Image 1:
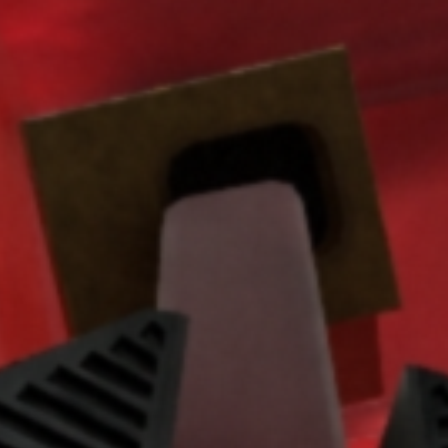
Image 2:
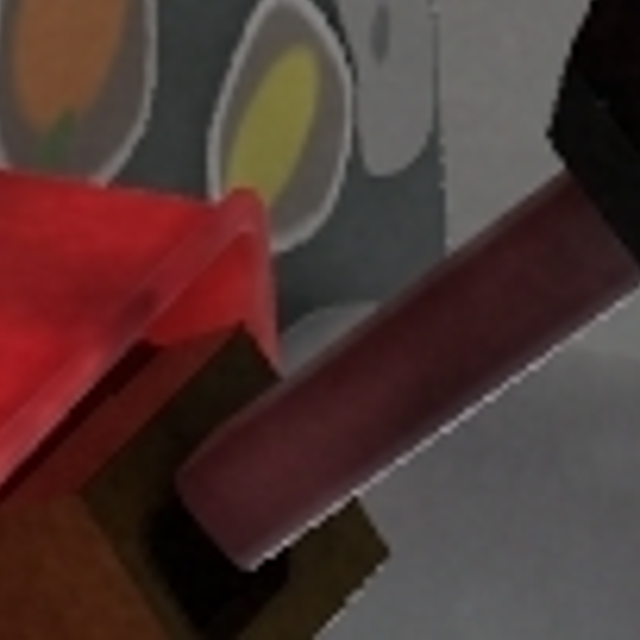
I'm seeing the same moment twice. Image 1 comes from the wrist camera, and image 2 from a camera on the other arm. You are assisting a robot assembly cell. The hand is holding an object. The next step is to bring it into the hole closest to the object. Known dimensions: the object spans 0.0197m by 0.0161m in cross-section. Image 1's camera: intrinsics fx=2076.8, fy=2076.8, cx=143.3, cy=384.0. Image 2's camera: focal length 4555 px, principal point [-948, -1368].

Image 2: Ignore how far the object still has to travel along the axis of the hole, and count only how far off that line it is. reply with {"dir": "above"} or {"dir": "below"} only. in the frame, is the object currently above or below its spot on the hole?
{"dir": "above"}
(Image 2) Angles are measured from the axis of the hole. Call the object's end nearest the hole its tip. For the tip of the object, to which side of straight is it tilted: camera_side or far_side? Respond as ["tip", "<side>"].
["tip", "camera_side"]
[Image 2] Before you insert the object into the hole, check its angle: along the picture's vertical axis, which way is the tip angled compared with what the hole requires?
Down
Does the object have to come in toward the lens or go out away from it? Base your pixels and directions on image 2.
in
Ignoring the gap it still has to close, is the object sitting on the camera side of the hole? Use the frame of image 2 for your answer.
No
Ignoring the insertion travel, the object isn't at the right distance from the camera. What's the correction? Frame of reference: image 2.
Bring it closer to the camera.
